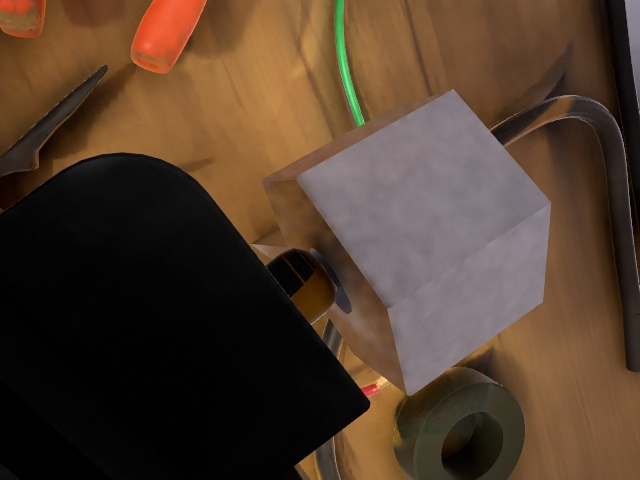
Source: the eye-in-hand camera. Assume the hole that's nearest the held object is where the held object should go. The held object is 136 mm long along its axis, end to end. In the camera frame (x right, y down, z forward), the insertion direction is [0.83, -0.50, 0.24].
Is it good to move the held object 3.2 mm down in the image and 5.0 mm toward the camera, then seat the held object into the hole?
Not yet. That move goes the wrong way. Swing the held object's tail end 6.9° up in the image and 7.6° toward the camera, pivoting on its leading end. Move the held object 3.2 mm down in the image and 5.0 mm away from the camera. Then push it straight in.
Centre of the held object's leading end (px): [324, 267]
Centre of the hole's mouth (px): [329, 281]
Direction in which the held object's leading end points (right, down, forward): [0.78, -0.61, 0.11]

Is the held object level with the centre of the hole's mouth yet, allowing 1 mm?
Yes
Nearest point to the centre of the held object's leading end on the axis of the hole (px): [327, 282]
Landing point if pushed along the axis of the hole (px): [326, 266]
